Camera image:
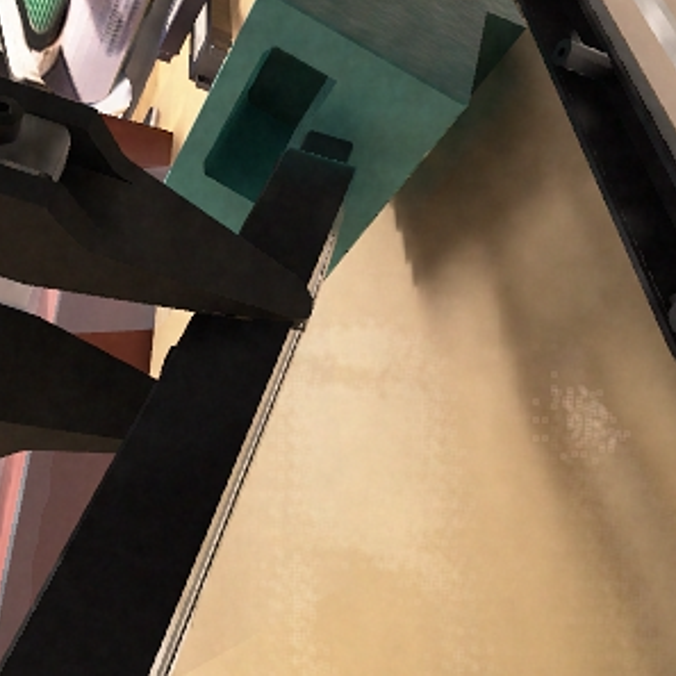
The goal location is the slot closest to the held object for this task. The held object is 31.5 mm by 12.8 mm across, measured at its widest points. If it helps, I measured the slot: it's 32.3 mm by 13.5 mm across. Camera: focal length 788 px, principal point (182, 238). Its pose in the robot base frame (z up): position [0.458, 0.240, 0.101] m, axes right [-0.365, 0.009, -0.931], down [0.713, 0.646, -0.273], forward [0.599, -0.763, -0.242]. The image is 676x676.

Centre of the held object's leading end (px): (317, 188)
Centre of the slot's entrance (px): (262, 129)
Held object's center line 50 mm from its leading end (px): (229, 379)
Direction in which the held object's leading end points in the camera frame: [0.37, -0.58, 0.73]
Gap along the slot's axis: 3 mm
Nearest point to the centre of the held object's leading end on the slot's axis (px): (258, 136)
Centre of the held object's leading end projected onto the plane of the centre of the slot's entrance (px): (320, 181)
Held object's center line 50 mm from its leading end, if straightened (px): (235, 385)

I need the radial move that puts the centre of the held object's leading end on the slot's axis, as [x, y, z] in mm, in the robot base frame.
[-4.0, -4.4, 13.5]

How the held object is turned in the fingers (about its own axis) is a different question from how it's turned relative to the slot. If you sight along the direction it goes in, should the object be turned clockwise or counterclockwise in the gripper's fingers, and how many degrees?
Clockwise, 11 degrees

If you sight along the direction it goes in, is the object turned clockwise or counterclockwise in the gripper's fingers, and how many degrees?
Counterclockwise, 11 degrees

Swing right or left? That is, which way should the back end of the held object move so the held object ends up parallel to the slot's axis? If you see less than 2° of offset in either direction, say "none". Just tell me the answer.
none

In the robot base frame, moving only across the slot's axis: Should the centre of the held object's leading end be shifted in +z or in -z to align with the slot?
+z

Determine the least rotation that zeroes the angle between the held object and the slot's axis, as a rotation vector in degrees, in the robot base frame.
[-1, 0, 0]

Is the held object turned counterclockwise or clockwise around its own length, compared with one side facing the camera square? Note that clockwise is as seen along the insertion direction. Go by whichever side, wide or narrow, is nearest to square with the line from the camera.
Counterclockwise

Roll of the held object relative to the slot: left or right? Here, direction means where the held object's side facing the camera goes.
Left

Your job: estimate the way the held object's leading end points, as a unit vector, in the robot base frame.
[-0.11, -0.93, -0.36]

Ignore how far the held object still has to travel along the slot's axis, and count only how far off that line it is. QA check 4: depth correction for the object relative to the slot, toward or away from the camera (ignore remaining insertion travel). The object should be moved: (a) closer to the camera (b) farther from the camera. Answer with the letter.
a

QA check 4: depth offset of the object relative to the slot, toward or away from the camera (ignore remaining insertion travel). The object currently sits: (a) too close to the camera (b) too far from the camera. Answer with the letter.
b

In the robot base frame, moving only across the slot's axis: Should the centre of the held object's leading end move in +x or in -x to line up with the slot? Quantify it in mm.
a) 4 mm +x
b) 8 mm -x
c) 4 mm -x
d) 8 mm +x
c
